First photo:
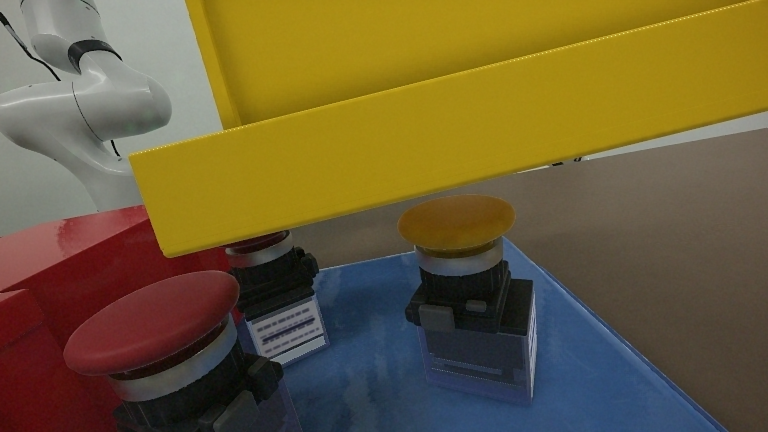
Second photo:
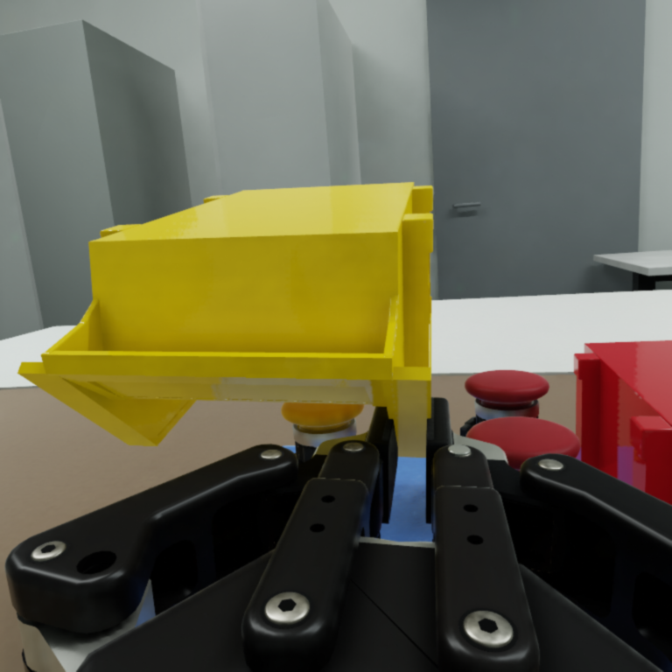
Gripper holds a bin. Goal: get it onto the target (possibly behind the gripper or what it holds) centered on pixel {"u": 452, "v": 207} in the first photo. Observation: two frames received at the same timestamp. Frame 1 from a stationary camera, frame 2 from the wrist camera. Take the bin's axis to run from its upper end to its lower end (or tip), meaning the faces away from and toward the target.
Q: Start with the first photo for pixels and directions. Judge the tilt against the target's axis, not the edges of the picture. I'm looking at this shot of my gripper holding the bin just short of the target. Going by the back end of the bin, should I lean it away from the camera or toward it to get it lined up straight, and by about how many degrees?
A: Toward the camera, 8°
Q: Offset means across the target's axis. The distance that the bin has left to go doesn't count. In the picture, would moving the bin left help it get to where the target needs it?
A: Yes
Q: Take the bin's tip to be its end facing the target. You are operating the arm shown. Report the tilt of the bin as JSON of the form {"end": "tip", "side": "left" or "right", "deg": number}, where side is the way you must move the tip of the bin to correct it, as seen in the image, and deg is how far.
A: {"end": "tip", "side": "left", "deg": 5}
